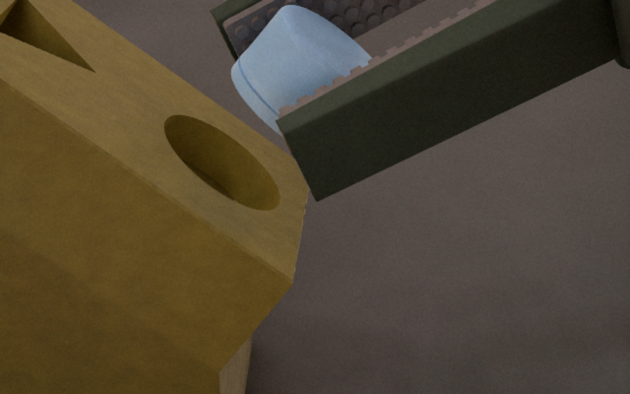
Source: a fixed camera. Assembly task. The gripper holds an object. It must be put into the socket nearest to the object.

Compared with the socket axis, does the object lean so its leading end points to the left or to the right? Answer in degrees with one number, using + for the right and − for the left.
-1.4

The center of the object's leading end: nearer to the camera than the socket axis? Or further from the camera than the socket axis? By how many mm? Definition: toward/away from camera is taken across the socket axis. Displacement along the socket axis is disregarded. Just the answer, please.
2 mm nearer

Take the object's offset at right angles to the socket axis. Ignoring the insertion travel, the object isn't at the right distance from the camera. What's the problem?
It's too close to the camera.
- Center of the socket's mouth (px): (222,161)
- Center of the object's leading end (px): (287,112)
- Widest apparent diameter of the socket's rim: 141 px
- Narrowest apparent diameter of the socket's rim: 51 px
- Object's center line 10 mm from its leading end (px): (314,78)
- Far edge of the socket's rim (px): (238,142)
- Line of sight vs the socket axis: 68.6 deg
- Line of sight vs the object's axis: 72.0 deg

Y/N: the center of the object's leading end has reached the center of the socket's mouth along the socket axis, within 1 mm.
No
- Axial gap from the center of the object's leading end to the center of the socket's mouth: 20 mm
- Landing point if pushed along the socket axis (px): (236,176)
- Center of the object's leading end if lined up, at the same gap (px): (272,97)
